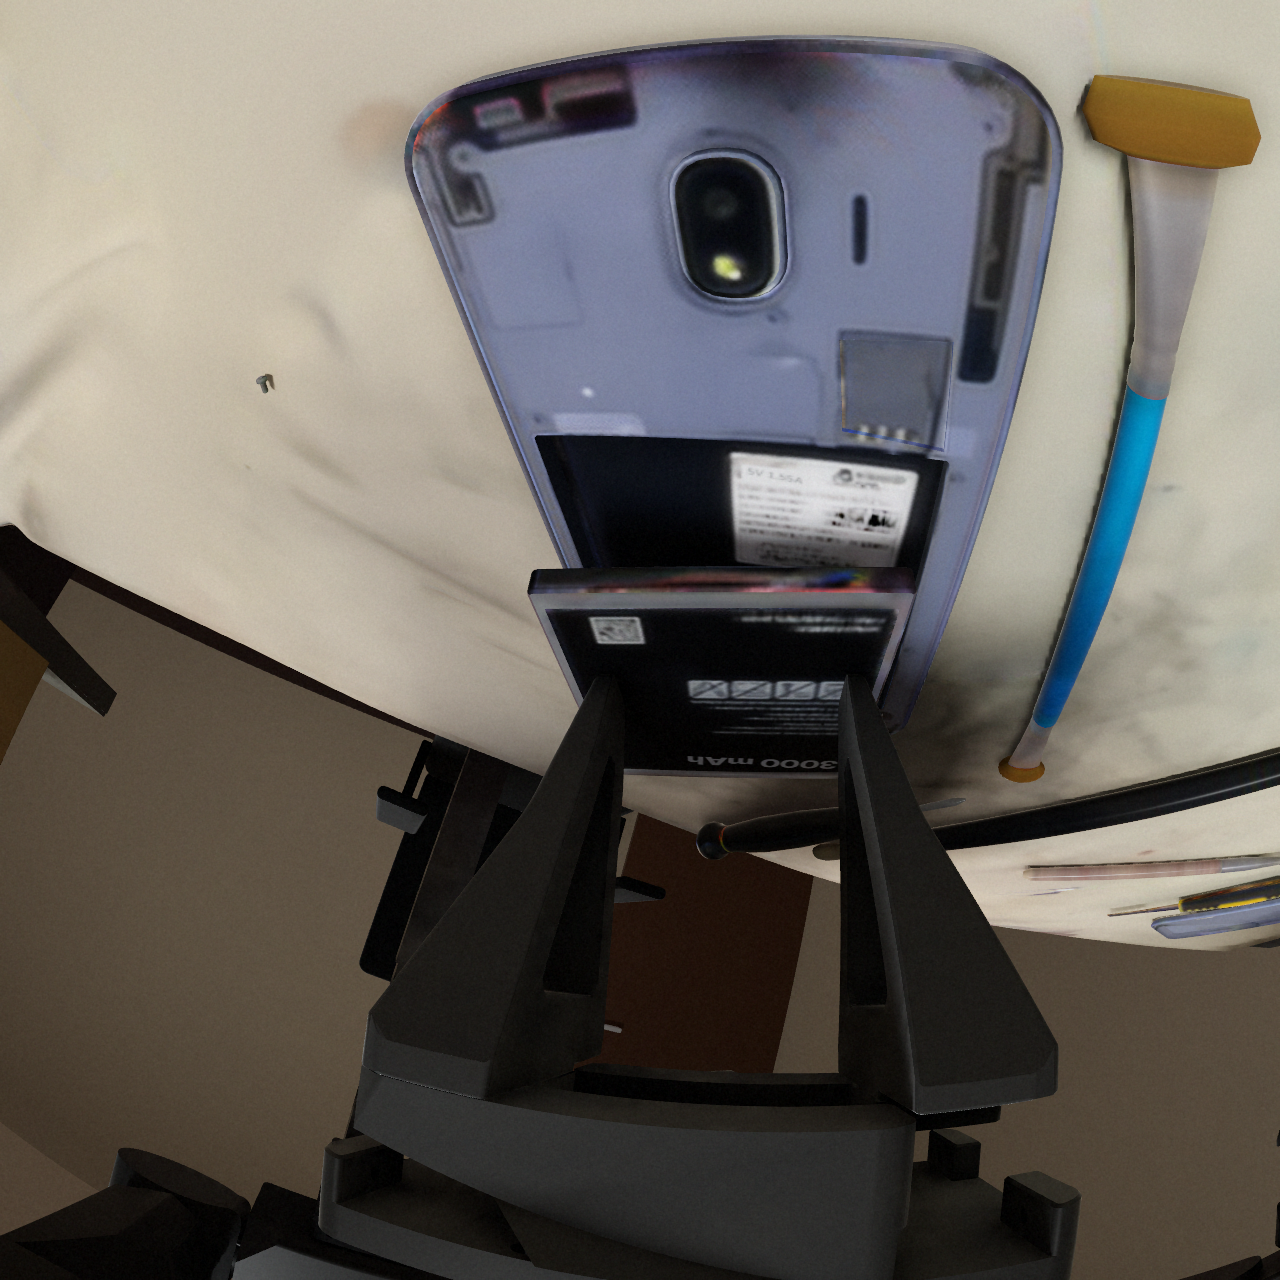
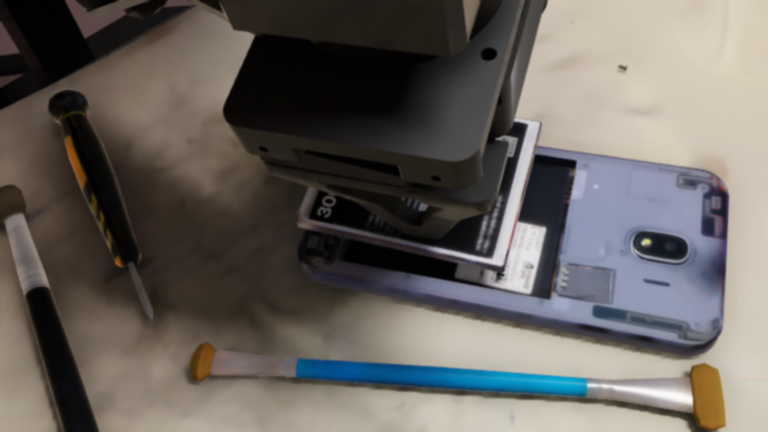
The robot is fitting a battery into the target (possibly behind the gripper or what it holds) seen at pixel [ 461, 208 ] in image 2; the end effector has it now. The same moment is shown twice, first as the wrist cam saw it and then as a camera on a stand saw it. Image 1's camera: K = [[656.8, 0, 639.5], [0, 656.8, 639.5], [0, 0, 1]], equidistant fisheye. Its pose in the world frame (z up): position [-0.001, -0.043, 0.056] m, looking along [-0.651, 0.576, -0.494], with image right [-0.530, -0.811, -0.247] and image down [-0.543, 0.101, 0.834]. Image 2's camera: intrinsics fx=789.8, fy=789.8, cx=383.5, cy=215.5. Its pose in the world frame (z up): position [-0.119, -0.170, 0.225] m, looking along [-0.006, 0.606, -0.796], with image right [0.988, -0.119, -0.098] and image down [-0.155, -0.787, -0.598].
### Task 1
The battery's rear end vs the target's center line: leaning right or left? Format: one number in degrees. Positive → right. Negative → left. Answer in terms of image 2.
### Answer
-2
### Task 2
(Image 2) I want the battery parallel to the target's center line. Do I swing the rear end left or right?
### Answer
right
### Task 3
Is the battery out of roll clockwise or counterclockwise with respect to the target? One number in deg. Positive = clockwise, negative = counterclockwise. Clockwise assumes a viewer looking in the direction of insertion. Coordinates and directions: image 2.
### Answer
2
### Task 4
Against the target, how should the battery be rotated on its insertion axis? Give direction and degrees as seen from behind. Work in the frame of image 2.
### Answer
Anticlockwise 2°
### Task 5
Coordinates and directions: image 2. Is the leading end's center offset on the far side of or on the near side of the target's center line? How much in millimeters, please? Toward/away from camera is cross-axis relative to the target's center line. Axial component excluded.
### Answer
7 mm to the far side
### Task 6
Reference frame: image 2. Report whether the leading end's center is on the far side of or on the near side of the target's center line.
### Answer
far side
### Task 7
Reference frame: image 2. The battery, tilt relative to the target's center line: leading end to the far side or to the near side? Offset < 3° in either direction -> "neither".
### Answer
far side
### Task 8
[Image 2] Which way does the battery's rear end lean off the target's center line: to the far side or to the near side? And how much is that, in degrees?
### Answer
9° to the near side
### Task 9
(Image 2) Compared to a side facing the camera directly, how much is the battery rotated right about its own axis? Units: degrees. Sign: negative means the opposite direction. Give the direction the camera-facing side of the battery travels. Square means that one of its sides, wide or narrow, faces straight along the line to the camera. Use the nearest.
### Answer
-25
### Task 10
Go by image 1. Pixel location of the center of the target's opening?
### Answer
(744, 596)
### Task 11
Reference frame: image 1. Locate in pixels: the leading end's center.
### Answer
(725, 687)
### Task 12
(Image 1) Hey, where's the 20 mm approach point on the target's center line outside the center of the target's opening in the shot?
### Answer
(726, 685)
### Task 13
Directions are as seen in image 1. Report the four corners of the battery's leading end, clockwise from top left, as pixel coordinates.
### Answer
(530, 567), (913, 565), (847, 761), (610, 757)
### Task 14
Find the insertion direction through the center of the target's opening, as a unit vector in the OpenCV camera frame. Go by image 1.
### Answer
[0.25, -0.83, 0.49]
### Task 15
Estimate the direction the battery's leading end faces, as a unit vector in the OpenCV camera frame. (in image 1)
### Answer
[0.09, -0.84, 0.54]
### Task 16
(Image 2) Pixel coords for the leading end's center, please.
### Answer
(420, 177)
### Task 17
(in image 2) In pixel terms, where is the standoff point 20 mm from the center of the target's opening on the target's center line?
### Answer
(460, 175)
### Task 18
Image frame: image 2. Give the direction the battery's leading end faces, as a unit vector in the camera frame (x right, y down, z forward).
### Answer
[0.13, 0.46, 0.88]
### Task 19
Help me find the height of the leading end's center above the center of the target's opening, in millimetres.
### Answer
12
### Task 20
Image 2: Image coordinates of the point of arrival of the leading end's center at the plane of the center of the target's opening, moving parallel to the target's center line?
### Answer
(422, 196)
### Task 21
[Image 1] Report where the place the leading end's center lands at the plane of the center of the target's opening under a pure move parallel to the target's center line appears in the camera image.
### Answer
(735, 639)
